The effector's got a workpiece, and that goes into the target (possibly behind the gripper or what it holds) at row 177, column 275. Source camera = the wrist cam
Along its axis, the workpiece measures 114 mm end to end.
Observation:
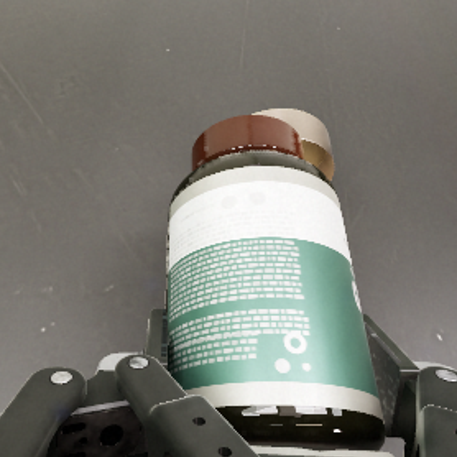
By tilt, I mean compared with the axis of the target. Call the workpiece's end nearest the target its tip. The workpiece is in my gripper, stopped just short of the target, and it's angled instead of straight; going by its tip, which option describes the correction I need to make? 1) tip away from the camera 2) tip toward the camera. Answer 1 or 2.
1
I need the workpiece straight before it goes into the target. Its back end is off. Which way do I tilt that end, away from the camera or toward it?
Toward the camera.
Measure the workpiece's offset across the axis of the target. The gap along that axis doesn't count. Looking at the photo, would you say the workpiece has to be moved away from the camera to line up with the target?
Yes
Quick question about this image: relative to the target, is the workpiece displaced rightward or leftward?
It's displaced leftward.
